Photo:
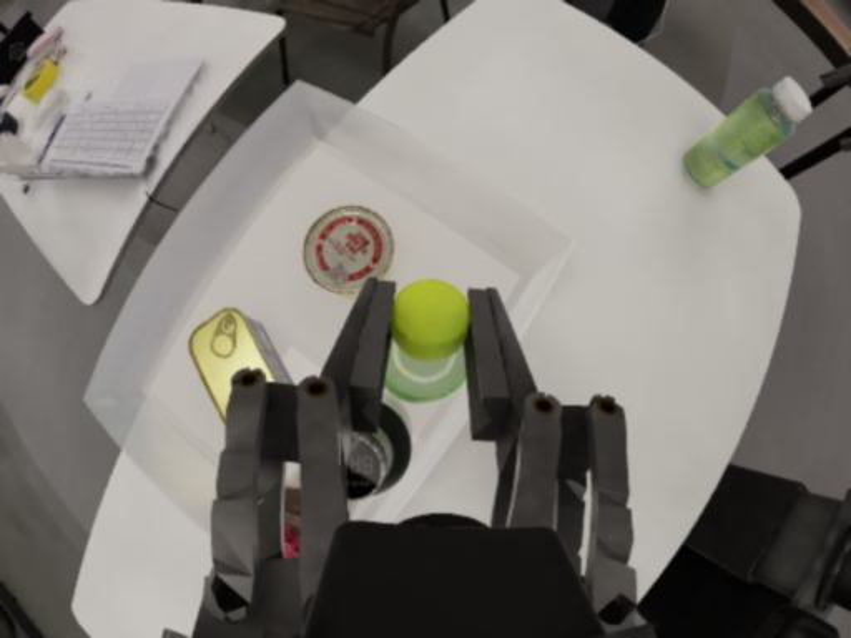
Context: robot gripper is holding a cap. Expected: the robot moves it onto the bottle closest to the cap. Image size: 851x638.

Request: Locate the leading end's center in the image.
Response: (429, 326)
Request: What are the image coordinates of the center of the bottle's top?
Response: (425, 349)
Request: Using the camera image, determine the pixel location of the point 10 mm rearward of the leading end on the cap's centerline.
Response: (430, 314)
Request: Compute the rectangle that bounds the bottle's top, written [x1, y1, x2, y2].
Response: [396, 321, 453, 377]
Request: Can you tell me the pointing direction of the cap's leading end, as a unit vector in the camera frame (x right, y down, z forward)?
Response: [-0.06, 0.50, 0.86]
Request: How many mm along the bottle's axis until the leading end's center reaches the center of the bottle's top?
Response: Can't tell exactly when looking along the axis: probably 3 to 21 mm. A look from the side would settle it.
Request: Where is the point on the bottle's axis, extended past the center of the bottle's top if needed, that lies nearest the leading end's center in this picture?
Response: (426, 347)
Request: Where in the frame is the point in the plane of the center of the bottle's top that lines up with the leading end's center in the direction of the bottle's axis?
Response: (427, 330)
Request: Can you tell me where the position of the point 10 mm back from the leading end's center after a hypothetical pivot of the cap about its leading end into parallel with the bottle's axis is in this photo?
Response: (429, 324)
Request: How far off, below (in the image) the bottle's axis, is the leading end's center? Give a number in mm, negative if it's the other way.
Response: -8
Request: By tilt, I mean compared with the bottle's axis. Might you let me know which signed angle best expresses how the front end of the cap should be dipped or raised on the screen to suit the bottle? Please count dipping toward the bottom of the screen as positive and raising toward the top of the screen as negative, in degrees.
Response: -23°
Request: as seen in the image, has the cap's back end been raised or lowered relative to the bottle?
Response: it's been raised.
